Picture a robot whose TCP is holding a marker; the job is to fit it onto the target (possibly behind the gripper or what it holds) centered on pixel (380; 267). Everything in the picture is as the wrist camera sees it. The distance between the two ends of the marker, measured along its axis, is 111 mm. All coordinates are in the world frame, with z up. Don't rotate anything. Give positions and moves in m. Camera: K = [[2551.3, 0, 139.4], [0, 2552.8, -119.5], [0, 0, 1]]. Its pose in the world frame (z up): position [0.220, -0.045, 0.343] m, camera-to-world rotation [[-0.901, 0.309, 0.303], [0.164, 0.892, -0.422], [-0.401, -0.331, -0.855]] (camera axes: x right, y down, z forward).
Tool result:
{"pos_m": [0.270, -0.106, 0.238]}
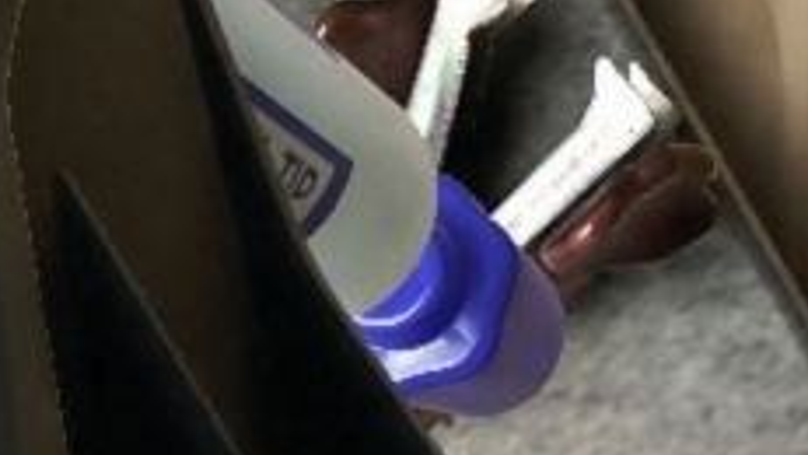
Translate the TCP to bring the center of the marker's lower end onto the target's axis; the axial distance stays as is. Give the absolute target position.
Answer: [0.276, -0.110, 0.238]
